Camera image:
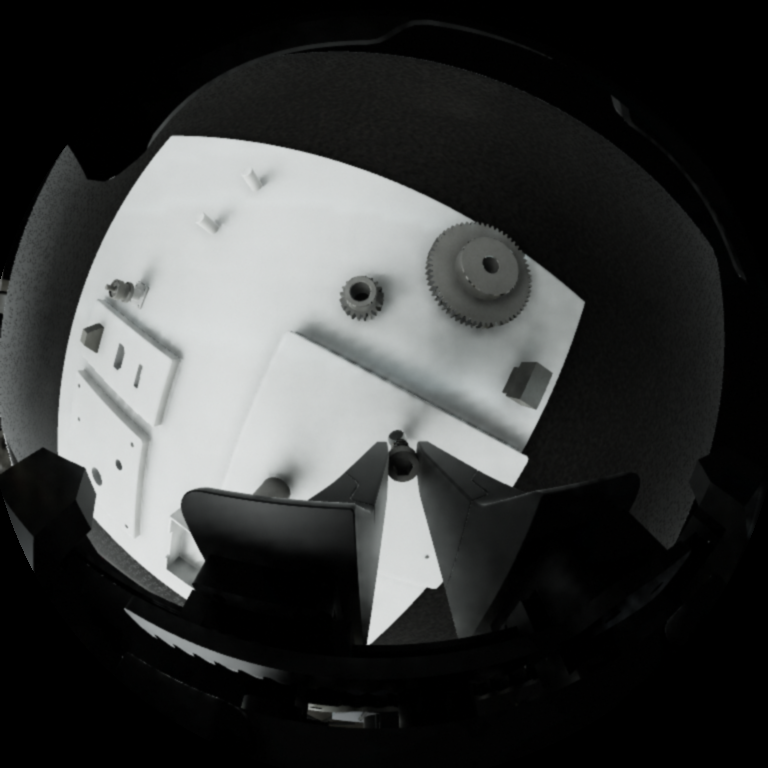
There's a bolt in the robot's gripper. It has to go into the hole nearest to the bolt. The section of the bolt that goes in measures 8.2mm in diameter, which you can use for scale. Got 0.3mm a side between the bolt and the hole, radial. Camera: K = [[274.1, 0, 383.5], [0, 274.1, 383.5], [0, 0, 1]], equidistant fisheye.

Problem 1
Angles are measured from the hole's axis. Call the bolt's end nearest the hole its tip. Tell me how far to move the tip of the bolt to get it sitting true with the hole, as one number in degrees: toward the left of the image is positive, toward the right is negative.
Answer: 2°

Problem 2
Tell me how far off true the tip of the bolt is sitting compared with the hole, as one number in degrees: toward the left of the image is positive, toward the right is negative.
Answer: -2°

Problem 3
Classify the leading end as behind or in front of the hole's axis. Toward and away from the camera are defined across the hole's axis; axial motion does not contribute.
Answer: behind
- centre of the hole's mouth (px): [397, 439]
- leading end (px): [399, 446]
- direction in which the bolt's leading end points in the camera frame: [0.02, -0.05, 1.00]
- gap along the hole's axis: 7.4 mm
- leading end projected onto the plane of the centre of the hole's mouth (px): [398, 442]
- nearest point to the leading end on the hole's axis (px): [398, 443]
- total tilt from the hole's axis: 3°
